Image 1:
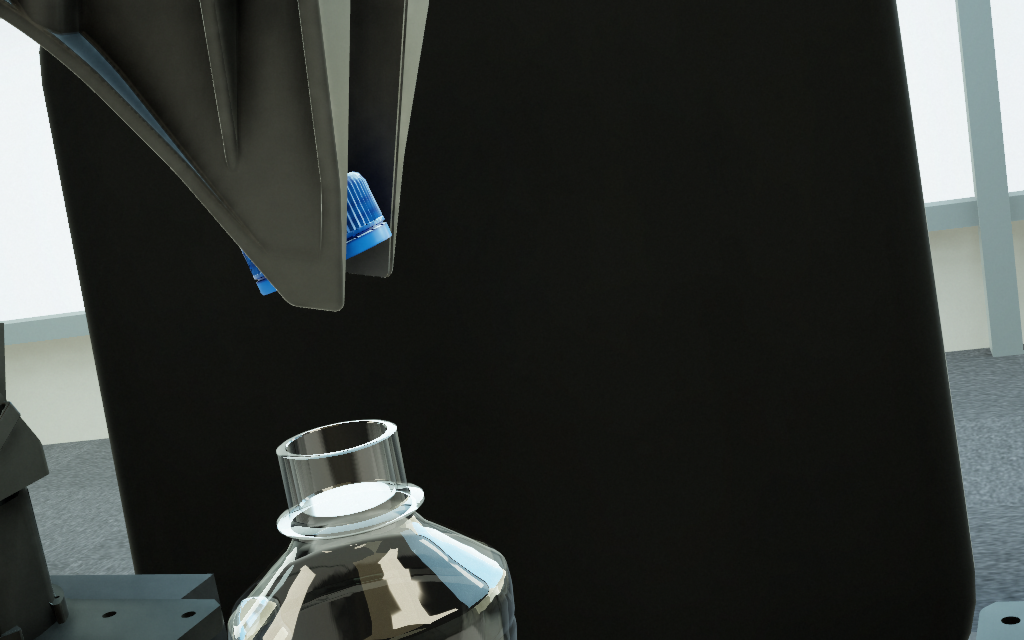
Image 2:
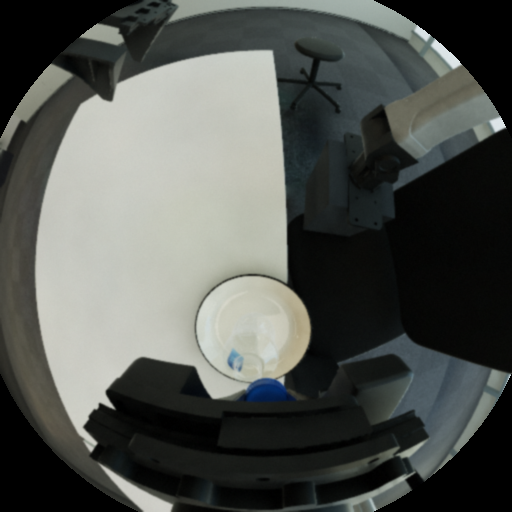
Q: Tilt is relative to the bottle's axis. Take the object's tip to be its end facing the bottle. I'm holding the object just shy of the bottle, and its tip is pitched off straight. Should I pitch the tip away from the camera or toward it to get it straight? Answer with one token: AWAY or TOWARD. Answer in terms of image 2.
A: TOWARD

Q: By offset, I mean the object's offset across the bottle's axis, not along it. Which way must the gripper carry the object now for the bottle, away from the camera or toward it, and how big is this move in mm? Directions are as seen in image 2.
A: Away from the camera, 2.3 mm.

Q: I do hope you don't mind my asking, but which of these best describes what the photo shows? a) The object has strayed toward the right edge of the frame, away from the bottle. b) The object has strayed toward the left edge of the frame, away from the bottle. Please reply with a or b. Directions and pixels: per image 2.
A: a

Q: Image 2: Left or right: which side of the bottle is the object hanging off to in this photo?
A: right

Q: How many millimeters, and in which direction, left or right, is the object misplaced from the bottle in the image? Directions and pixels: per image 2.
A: 16.9 mm, right
